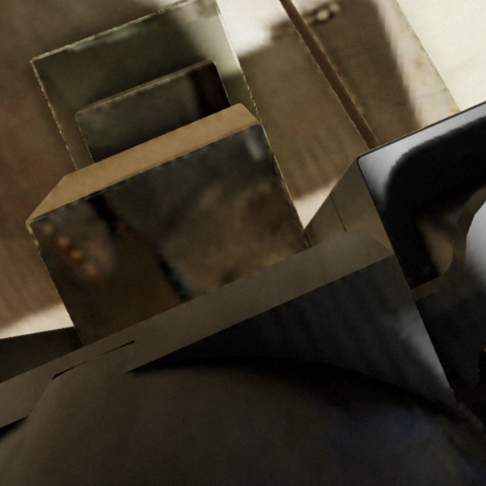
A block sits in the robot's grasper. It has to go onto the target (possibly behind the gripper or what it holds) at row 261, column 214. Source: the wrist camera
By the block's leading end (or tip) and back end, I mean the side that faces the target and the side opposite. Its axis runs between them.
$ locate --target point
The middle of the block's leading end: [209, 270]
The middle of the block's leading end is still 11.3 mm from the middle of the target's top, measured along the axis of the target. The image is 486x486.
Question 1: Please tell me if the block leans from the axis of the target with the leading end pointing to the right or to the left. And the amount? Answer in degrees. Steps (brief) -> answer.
Leading end at [209, 270]
10 mm back along its center line: [211, 285]
If it were straight, that would be at [211, 286]
The difference has a component of 0.3 px to the left
At about 3.94 px/mm, that's 0.3 / 3.94 = 0.1 mm
Its back end leans asin(0.1 / 10) = 1° that way, so its leading end points to the right
=> 1° right

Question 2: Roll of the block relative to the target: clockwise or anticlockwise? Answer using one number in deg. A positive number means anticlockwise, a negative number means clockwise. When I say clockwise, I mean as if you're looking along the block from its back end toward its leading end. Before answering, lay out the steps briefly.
Across its leading end, its midline runs from [122, 308] to [295, 233]
Matched to the target, that would run from [121, 306] to [296, 235]
So it's rolled about 1° anticlockwise
=> 1

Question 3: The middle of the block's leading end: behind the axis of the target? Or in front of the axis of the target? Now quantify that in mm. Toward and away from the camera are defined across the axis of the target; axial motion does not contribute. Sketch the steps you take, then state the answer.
Leading end at [209, 270], target at [214, 261]
Gap along the axis ≈ 11.3 mm
Pushed straight on, it lands at [207, 254]
Its miss has a component of 8.3 px toward the viewer
Scale that way ≈ 3.28 px/mm
Offset = 8.3 / 3.28 = 2.5 mm
=> 2.5 mm in front

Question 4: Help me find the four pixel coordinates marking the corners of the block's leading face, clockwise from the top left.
[61, 176], [241, 101], [345, 356], [178, 431]

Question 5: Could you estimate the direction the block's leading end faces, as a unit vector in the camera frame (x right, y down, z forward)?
[-0.11, -0.10, 0.99]

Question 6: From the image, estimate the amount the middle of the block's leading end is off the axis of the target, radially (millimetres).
3.0
